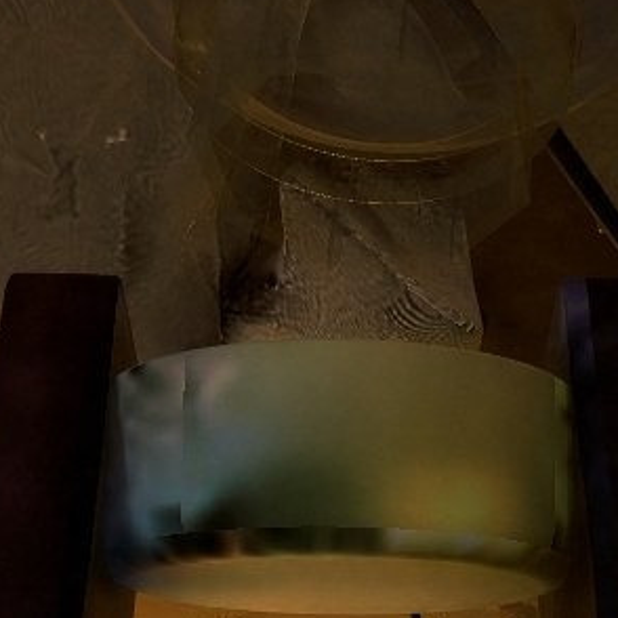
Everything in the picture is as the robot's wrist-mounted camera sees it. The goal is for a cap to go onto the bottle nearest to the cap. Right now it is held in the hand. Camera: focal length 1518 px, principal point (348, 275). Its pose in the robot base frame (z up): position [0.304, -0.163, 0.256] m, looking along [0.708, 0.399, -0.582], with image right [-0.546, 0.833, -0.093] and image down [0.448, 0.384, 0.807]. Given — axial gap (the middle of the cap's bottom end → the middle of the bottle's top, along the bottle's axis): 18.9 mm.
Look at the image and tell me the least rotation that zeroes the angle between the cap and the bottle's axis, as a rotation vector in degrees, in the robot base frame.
[13, -11, 0]
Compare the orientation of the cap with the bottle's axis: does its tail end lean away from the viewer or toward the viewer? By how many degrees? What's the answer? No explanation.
16° away
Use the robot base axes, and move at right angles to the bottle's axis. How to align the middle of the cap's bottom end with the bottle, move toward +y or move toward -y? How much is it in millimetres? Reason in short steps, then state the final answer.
Move to the right ≈ -0.3 mm, along [-0.49, 0.87, 0.00]
Move away from the viewer ≈ 0.0 mm, along [0.87, 0.49, 0.00]
y: -0.3 × 0.87 + 0.0 × 0.49 = -0.3 mm
Answer: 0.3 mm -y
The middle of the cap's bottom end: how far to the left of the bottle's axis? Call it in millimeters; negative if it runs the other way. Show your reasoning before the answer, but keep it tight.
Leading end at (340, 406), bottle at (361, 170)
Gap along the axis ≈ 18.9 mm
Pushed straight on, it lands at (366, 170)
Its miss has a component of 4.9 px to the right
Scale that way ≈ 14.6 px/mm
Offset = 4.9 / 14.6 = 0.3 mm
Answer: -0.3
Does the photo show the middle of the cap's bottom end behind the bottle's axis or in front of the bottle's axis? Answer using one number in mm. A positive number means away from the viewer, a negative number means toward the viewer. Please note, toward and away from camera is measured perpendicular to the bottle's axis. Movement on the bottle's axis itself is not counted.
0.0
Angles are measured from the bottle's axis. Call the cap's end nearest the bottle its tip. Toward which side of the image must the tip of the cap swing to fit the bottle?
Right
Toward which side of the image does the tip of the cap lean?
Left
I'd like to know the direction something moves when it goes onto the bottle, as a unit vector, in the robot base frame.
[0.00, 0.00, -1.00]
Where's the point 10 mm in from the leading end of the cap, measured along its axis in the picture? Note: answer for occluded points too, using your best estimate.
(337, 571)
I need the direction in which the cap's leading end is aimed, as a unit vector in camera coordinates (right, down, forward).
[0.01, -0.94, 0.33]
